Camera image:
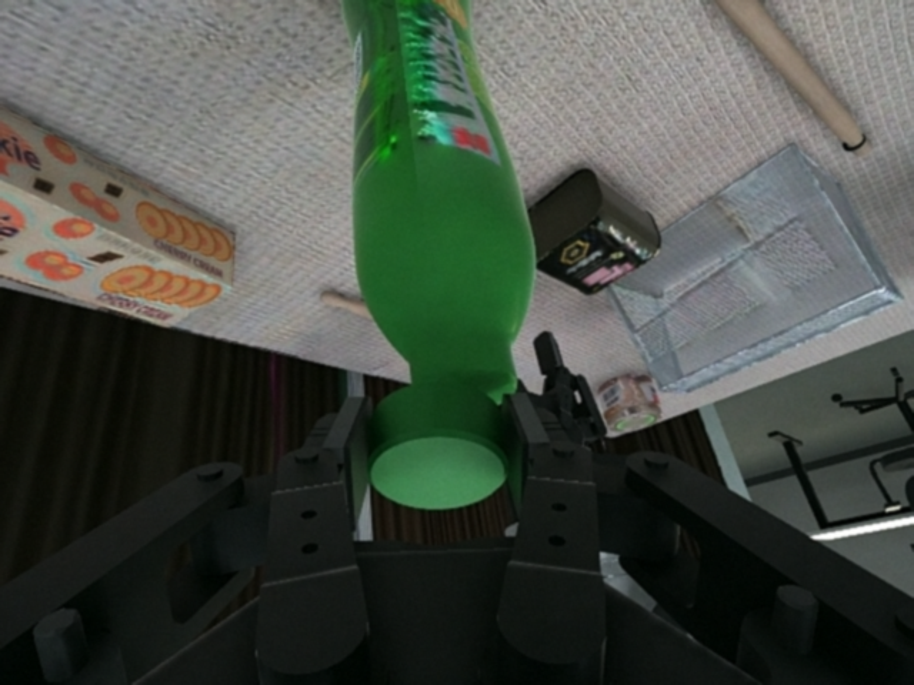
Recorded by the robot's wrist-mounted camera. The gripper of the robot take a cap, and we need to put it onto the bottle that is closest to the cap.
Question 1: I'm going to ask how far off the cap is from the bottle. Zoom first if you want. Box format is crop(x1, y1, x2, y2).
crop(240, 270, 510, 540)
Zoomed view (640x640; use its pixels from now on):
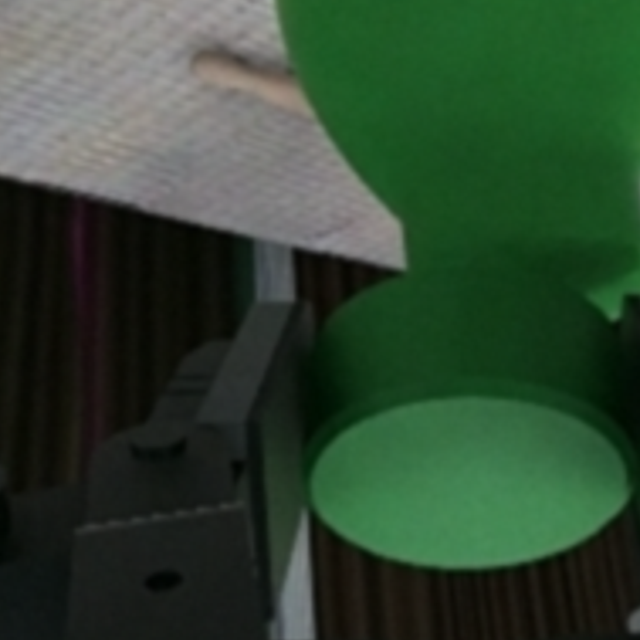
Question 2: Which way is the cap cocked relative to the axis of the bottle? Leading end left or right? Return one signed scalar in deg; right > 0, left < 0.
5
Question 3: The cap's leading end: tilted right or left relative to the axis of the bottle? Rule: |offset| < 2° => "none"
right
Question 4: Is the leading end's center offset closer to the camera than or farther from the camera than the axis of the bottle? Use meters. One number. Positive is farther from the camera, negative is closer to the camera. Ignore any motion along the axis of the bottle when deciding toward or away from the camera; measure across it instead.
-0.0039
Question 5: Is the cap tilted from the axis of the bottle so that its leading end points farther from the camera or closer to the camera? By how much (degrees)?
17° farther
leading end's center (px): (468, 369)
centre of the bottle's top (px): (536, 298)
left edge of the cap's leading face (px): (313, 381)
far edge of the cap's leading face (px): (479, 456)
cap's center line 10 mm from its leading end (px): (469, 436)
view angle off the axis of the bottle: 68°
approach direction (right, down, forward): [-0.13, -0.87, 0.47]
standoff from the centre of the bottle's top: 0.0100 m
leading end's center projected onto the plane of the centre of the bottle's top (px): (459, 297)
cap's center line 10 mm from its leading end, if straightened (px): (477, 445)
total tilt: 18°
